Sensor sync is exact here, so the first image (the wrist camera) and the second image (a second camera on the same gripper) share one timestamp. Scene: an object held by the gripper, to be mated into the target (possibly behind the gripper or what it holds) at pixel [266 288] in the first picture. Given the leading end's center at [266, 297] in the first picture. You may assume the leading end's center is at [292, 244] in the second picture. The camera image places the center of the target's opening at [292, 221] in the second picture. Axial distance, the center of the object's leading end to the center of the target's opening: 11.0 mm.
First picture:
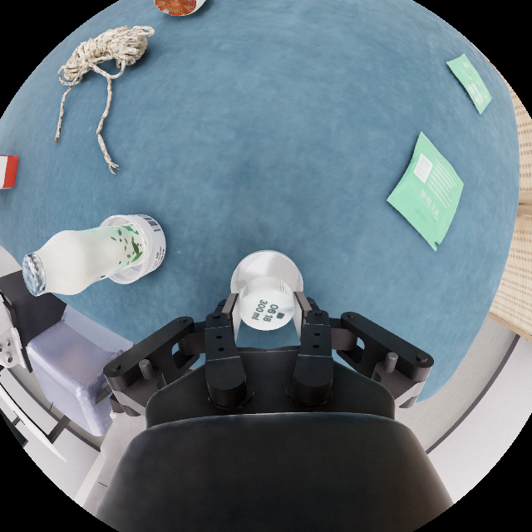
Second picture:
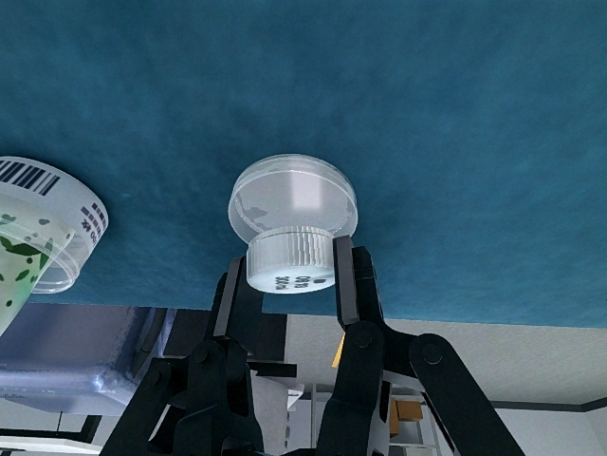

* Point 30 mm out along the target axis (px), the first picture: [266, 302]
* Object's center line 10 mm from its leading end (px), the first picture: [266, 305]
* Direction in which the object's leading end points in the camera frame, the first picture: [-0.02, -0.49, 0.87]
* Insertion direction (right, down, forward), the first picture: [0.00, -0.23, 0.97]
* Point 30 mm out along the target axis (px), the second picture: [288, 277]
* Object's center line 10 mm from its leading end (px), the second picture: [294, 265]
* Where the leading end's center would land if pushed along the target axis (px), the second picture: [294, 226]
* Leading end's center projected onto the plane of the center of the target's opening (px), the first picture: [266, 292]

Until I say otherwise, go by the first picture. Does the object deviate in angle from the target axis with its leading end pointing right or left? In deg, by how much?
Left, 1.6°

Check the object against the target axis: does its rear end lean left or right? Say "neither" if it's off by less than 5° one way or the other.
neither

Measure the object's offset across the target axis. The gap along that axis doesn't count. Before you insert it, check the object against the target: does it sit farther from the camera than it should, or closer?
Farther

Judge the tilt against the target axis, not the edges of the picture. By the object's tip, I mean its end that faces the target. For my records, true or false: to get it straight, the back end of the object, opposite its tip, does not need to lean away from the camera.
True

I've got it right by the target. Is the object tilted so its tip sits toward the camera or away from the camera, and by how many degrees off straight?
Tip toward the camera, 15.9°

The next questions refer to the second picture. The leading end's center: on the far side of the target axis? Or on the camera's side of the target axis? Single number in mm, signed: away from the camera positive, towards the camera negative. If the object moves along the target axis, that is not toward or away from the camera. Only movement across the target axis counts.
3.4
